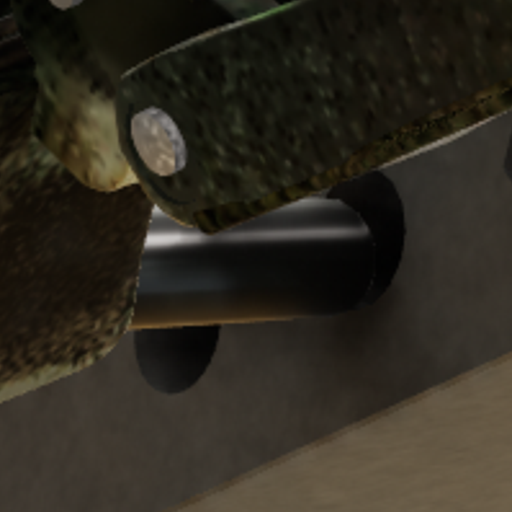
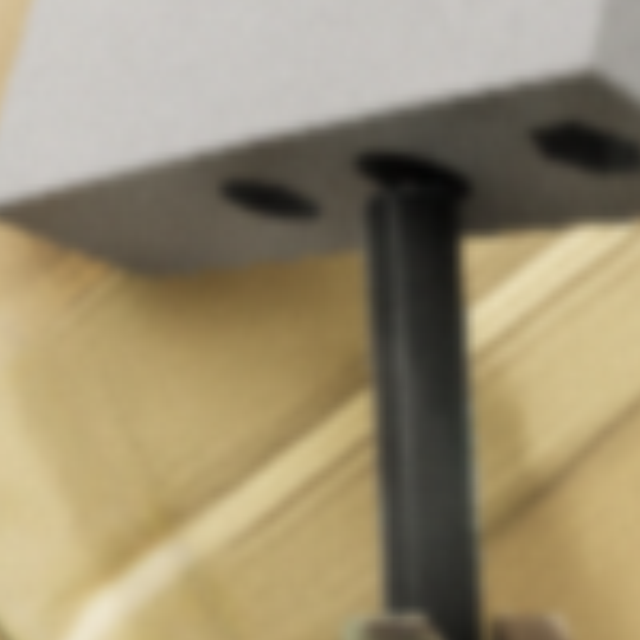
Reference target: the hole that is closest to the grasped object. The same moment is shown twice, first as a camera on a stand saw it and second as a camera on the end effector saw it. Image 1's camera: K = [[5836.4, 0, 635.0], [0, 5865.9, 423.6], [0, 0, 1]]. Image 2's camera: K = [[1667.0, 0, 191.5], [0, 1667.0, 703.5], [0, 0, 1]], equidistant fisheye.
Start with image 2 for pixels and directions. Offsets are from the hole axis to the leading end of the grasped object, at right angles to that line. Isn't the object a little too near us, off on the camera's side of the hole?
No
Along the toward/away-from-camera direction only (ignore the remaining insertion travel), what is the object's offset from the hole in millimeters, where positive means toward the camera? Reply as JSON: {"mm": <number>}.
{"mm": -2}
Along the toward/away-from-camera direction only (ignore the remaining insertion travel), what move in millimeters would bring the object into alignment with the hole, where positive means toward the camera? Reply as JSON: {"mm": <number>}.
{"mm": 2}
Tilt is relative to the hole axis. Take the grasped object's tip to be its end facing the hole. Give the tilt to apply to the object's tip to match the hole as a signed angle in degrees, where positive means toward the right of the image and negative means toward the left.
+17°
